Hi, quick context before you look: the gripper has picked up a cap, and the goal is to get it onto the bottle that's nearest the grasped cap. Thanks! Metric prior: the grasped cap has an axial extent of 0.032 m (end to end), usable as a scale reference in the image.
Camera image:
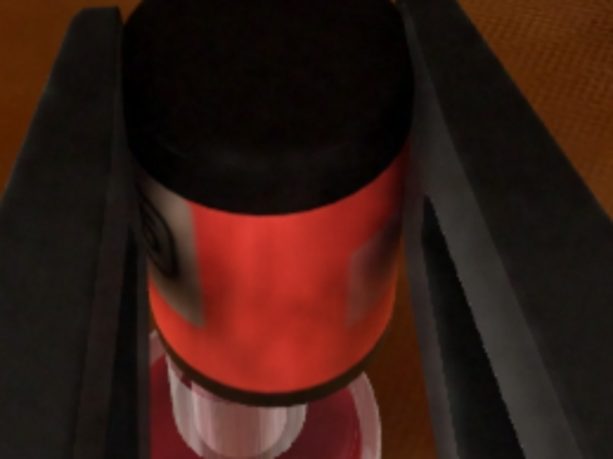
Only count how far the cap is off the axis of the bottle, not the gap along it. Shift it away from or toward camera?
Toward
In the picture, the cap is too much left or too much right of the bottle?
Too much right
